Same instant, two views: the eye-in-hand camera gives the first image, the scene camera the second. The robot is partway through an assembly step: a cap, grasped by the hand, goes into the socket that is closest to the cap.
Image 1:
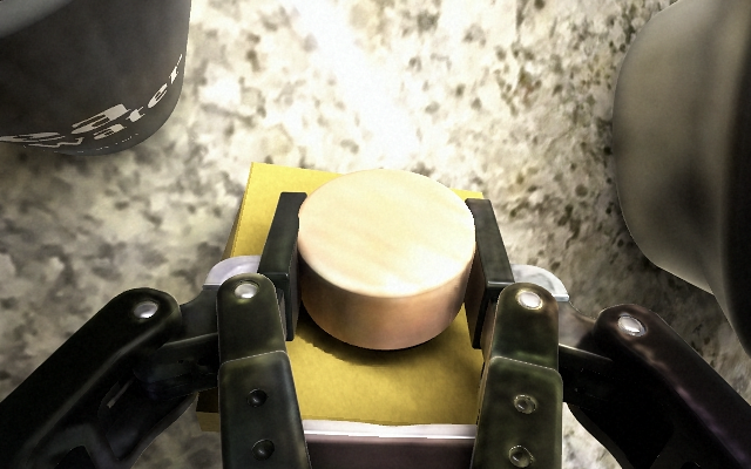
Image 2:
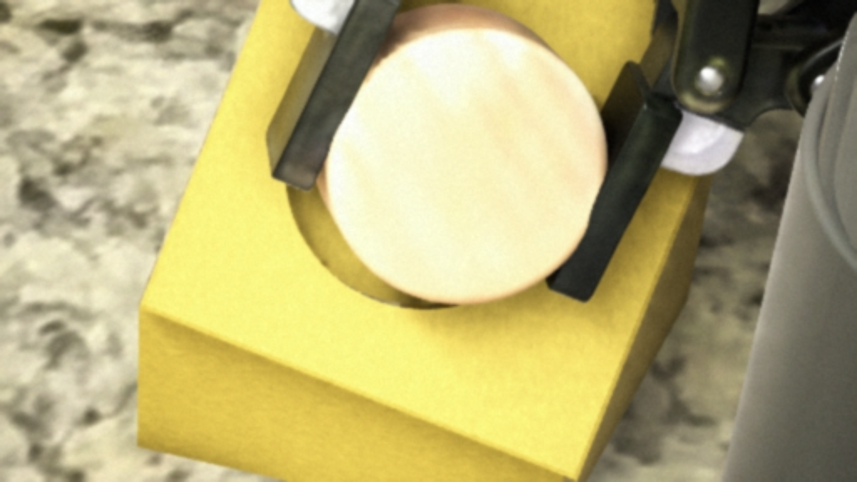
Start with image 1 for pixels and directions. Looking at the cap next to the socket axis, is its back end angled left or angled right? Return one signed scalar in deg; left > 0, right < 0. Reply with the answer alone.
11
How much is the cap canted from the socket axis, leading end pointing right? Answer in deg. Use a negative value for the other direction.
11
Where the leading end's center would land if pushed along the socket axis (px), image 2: (442, 137)
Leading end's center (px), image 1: (382, 281)
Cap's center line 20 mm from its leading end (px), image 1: (385, 230)
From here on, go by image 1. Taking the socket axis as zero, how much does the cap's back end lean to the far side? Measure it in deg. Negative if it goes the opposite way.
7
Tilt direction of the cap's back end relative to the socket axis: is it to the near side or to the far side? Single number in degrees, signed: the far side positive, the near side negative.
7
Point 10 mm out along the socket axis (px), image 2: (431, 169)
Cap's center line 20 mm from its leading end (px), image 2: (466, 165)
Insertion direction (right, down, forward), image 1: [-0.17, 0.59, 0.79]
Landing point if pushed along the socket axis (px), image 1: (378, 292)
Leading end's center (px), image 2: (446, 138)
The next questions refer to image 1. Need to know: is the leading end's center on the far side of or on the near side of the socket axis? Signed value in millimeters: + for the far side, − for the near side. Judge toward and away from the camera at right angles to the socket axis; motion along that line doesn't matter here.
-6
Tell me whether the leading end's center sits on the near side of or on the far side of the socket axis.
Near side
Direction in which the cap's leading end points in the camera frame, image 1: [-0.03, 0.72, 0.69]
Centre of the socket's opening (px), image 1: (380, 276)
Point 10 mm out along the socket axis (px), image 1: (386, 257)
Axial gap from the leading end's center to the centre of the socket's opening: 7 mm
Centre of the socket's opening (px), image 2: (426, 168)
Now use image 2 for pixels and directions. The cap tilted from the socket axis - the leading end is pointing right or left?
Left
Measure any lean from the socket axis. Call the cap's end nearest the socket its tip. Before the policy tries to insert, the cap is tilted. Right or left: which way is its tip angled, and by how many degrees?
Left, 4 degrees
